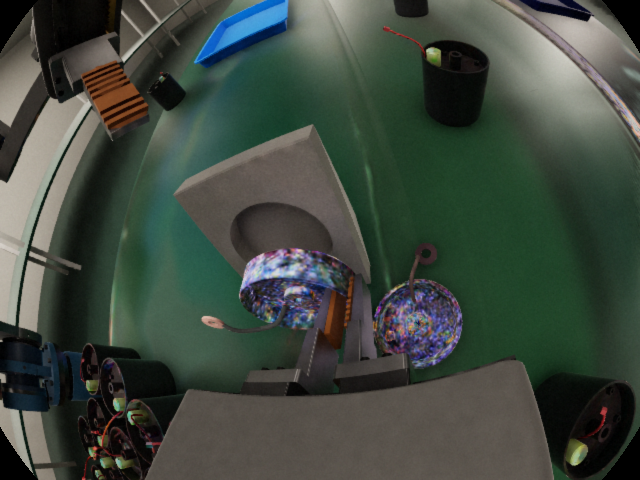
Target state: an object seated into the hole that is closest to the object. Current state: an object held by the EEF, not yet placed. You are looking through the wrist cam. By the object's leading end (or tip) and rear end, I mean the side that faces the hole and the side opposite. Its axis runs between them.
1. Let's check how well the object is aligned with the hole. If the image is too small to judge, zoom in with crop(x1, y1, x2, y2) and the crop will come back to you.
crop(120, 120, 410, 410)
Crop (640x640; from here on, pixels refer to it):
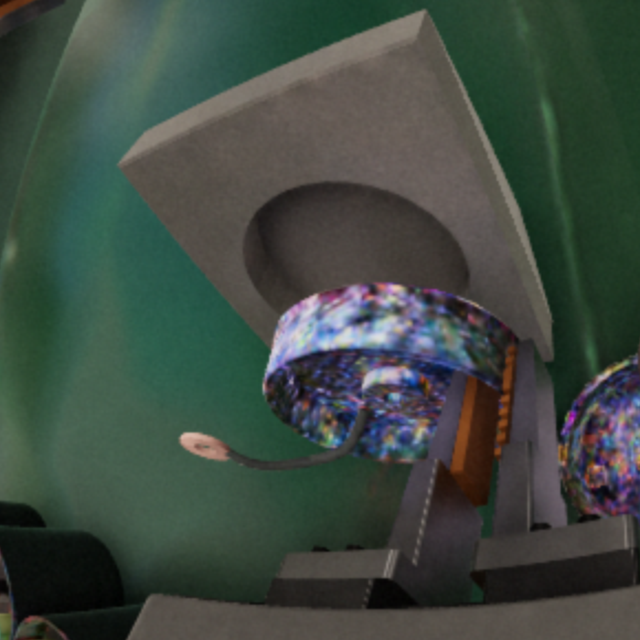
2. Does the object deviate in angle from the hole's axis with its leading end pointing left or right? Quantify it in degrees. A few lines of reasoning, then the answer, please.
Leading end at [399, 357]
20 mm back along its center line: [392, 417]
If it were straight, that would be at [390, 415]
The difference has a component of 2.9 px right
At about 3.62 px/mm, that's 2.9 / 3.62 = 0.8 mm
Its rear end leans asin(0.8 / 20) = 2° that way, so its leading end points left
=> 2° left
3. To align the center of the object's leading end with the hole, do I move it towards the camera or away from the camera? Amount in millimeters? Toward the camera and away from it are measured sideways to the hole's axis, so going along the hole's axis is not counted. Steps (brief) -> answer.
Leading end at [399, 357], hole at [353, 276]
Gap along the axis ≈ 33.8 mm
Pushed straight in, it lands at [413, 276]
Its miss has a component of 13.2 px towards the camera
Scale that way ≈ 2.03 px/mm
Offset = 13.2 / 2.03 = 6.5 mm
=> 6.5 mm away
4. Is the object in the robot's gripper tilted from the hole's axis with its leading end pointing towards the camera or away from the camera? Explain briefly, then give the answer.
Leading end at [399, 357]
20 mm back along its center line: [392, 417]
If it were straight, that would be at [390, 415]
The difference has a component of 2.7 px away from the camera
At about 1.78 px/mm, that's 2.7 / 1.78 = 1.5 mm
Its rear end leans asin(1.5 / 20) = 4° that way, so its leading end points towards the camera
=> towards
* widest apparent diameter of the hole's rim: 230 px
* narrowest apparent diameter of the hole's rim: 159 px
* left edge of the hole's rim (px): [242, 251]
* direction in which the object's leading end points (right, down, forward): [0.06, -0.75, 0.66]
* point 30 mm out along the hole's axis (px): [334, 345]
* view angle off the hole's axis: 47°
